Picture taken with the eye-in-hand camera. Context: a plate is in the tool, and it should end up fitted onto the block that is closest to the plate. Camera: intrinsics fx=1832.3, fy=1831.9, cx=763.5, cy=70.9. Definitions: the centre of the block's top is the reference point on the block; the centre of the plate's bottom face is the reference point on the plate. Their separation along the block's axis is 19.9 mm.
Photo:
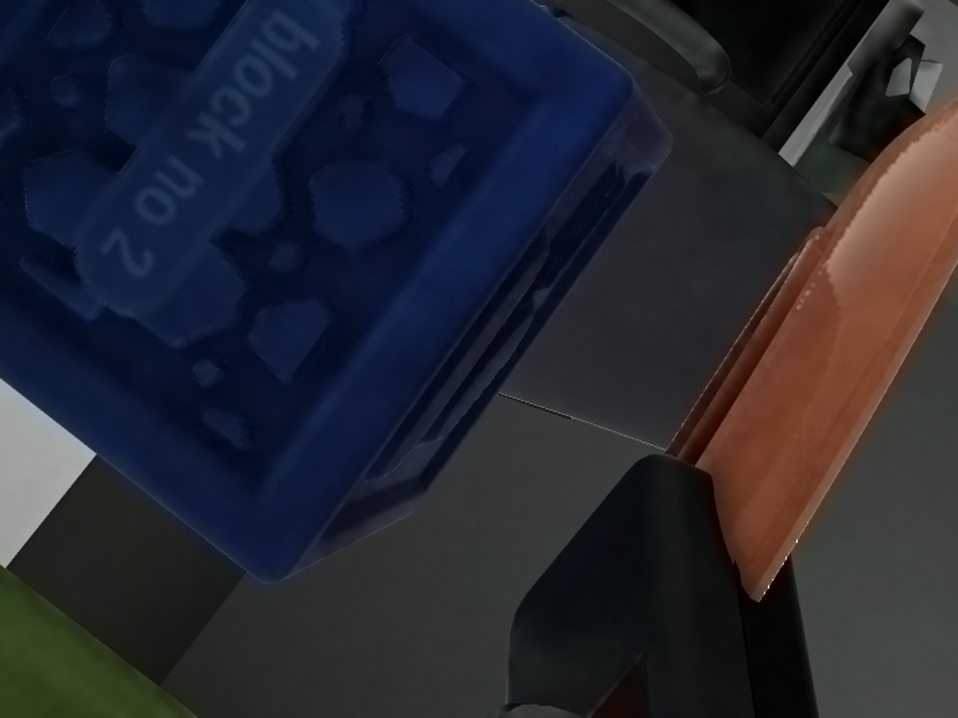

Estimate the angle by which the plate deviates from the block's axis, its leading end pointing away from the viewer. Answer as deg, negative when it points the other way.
-2
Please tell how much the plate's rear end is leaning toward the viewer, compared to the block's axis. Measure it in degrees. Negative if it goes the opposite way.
-2
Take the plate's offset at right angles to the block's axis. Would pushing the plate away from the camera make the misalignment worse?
No
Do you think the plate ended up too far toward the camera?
Yes
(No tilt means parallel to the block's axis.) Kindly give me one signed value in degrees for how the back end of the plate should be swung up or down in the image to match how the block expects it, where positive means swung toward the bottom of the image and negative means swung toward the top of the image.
+3°
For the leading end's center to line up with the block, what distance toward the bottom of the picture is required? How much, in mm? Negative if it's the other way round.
0.3
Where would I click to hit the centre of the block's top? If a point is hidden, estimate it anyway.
[509, 334]
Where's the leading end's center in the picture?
[672, 451]
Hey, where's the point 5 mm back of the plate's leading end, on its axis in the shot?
[715, 479]
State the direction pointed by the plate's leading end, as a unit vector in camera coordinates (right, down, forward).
[-0.84, -0.54, 0.04]
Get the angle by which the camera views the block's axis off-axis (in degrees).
83 degrees
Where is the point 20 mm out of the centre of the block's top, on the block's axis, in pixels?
[671, 454]
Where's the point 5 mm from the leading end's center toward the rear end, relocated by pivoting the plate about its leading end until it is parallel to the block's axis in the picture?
[713, 482]
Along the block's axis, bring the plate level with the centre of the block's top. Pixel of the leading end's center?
[507, 329]
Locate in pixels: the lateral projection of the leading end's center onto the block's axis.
[670, 453]
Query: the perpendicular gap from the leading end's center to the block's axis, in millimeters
3.8 mm
